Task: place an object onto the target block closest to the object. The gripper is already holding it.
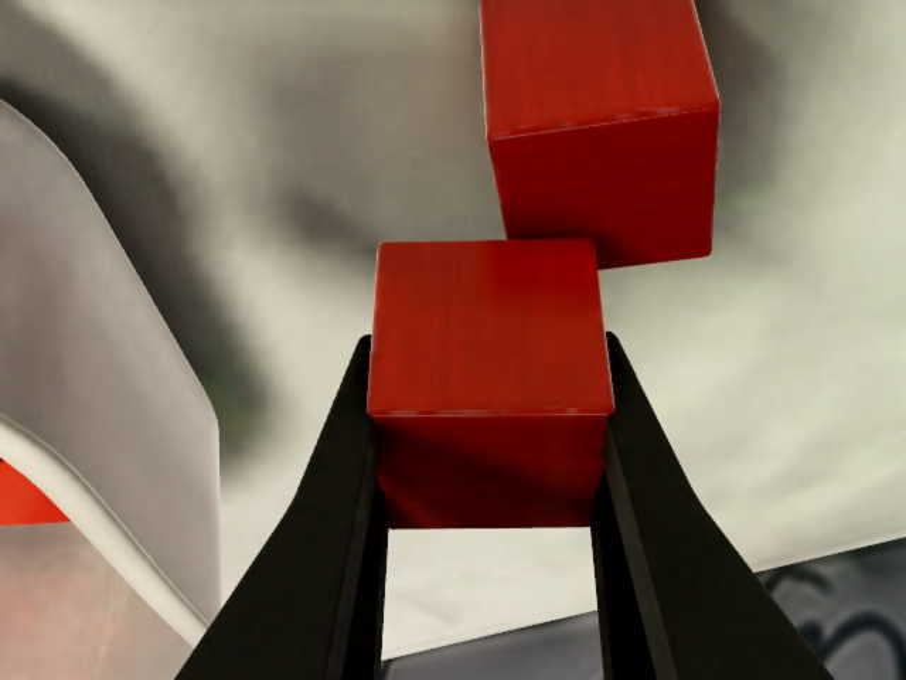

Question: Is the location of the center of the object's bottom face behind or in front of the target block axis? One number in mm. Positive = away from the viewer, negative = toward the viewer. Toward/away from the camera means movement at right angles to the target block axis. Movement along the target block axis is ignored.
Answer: +17
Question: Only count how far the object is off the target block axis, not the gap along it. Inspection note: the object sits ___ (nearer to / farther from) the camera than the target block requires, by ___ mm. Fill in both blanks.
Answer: Farther from, 17 mm
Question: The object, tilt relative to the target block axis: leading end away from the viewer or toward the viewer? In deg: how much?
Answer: Away, 3°
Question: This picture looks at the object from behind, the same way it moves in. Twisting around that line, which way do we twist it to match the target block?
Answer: Counterclockwise.
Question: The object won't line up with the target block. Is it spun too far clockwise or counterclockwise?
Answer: It's spun 9° too far clockwise.
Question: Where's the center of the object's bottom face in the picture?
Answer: (485, 307)
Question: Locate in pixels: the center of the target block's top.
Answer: (607, 202)
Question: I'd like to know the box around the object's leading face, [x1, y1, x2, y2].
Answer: [377, 234, 594, 368]
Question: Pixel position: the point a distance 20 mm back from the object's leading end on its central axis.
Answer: (488, 411)
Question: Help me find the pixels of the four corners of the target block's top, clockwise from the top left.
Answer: (484, 136), (723, 101), (713, 259), (514, 284)
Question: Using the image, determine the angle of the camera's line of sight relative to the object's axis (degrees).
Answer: 49°
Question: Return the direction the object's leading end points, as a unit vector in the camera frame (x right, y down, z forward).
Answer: [0.00, -0.78, 0.63]
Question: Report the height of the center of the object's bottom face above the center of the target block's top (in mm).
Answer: 3 mm
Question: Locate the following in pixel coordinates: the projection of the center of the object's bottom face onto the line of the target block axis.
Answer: (610, 219)
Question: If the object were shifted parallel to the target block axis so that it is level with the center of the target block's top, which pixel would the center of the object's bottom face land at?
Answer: (484, 290)
